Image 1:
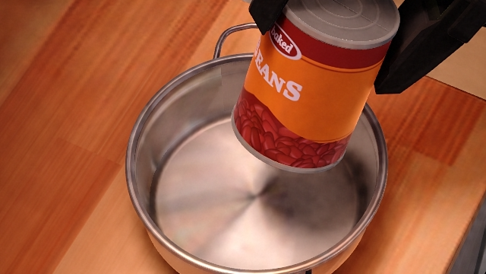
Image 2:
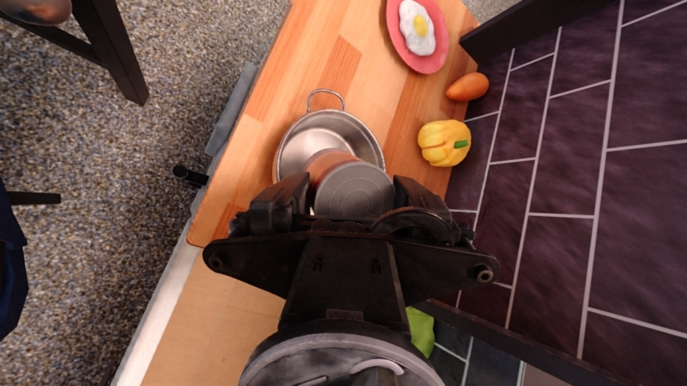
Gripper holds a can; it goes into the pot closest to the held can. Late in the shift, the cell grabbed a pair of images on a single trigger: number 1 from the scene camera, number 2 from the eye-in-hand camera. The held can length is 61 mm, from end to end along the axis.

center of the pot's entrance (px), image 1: (255,159)
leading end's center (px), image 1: (288,132)
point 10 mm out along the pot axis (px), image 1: (255,144)
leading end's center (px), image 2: (331,178)
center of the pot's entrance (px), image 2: (338,171)
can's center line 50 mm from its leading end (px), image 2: (350,198)
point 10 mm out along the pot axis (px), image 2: (344,170)
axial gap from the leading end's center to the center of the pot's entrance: 10.1 mm
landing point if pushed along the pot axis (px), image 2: (325,179)
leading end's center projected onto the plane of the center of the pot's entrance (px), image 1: (288,146)

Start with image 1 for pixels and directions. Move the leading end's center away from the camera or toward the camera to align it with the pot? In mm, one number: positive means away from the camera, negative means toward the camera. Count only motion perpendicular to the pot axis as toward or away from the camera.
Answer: -5.5

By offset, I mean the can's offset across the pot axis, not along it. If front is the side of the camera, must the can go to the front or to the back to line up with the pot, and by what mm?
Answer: To the front, 5.5 mm.

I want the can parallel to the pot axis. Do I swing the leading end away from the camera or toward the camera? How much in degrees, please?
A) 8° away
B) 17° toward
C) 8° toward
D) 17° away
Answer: D

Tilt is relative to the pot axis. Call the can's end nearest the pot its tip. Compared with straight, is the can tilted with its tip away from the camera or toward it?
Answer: It's tilted with its tip toward the camera.

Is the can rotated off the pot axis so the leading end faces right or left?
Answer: left

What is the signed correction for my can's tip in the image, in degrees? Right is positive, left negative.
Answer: 16°
